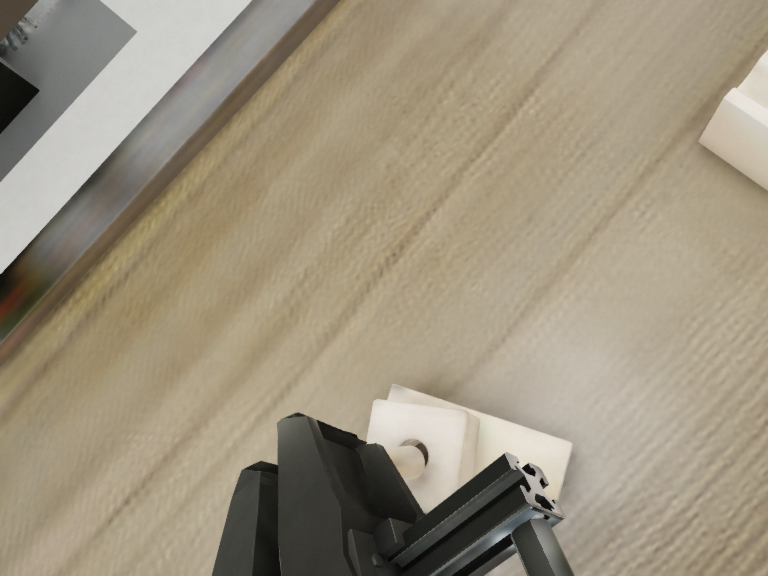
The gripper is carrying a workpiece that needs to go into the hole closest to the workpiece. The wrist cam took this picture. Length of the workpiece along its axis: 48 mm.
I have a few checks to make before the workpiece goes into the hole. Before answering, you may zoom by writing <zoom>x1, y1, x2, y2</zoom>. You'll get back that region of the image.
<zoom>360, 400, 460, 500</zoom>
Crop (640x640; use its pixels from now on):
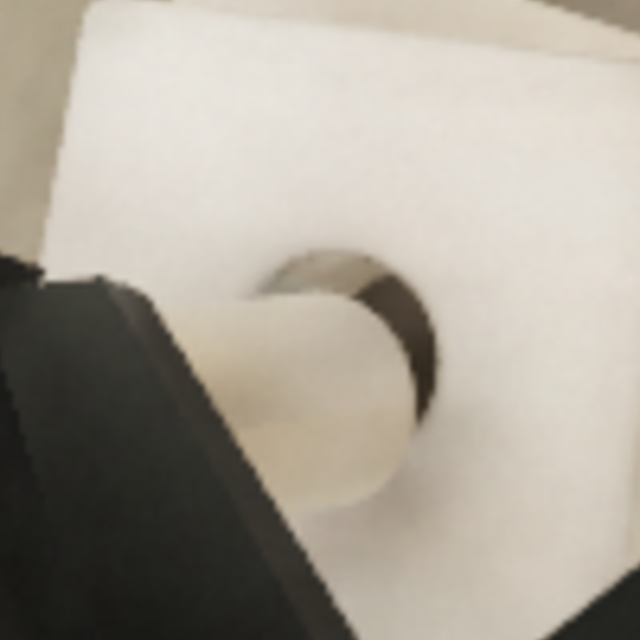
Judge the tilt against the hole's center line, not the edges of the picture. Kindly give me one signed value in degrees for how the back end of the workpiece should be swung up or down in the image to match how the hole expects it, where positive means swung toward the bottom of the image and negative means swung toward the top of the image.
-5°
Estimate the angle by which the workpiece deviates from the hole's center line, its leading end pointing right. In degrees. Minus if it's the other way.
17
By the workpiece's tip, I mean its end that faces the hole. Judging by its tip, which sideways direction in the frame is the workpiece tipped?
Right
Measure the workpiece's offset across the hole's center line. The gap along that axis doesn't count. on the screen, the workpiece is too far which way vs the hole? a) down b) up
a
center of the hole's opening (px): (334, 358)
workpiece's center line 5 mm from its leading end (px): (270, 407)
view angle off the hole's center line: 13°
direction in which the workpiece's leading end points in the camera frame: [0.55, 0.14, 0.83]
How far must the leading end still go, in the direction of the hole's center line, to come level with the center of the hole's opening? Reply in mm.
Hard to tell when looking along the axis: about 0 to 7 mm. A look from the side would help.
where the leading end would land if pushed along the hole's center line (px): (345, 399)
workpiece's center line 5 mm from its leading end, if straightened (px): (302, 396)
